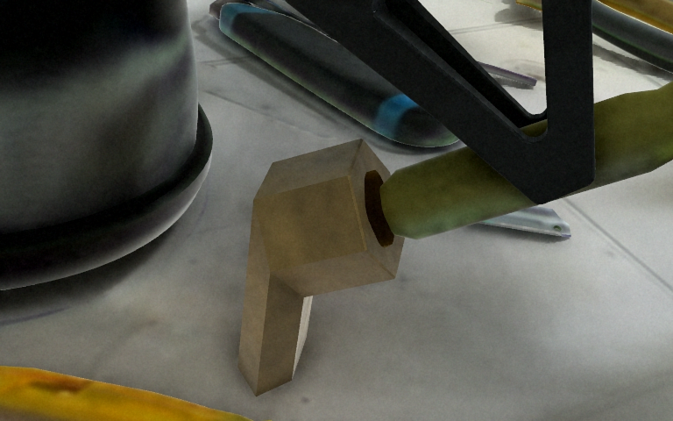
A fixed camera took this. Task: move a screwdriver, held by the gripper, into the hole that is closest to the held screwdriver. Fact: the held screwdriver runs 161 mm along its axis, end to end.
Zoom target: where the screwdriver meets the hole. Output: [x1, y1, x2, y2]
[220, 30, 580, 390]
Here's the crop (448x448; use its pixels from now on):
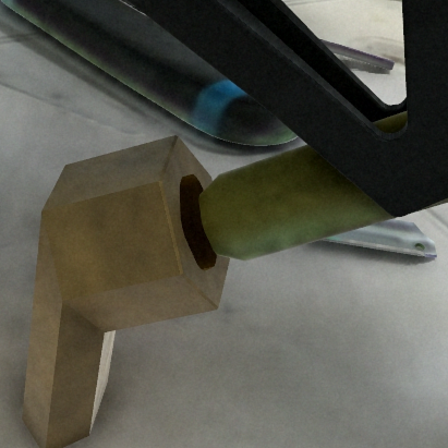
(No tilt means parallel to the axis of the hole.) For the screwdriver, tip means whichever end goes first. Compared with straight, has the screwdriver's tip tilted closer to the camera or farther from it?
Closer to the camera.
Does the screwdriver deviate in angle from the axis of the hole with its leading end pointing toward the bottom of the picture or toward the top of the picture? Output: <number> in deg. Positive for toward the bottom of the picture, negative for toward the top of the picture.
4
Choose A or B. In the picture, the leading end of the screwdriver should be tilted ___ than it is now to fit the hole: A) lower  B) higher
B
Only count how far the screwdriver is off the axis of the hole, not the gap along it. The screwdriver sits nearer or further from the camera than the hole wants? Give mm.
Nearer, 3.5 mm.
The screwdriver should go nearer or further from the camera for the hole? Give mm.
Further, 3.5 mm.
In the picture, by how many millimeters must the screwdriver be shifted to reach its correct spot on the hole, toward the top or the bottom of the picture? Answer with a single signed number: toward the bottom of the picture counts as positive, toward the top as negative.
-1.1 mm
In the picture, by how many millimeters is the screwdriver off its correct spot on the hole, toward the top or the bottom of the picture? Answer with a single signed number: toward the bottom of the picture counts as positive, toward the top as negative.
+1.1 mm
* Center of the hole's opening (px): [198, 221]
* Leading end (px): [207, 224]
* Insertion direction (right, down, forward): [-0.90, 0.22, 0.37]
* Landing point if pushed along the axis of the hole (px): [194, 227]
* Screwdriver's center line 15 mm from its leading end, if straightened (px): [276, 208]
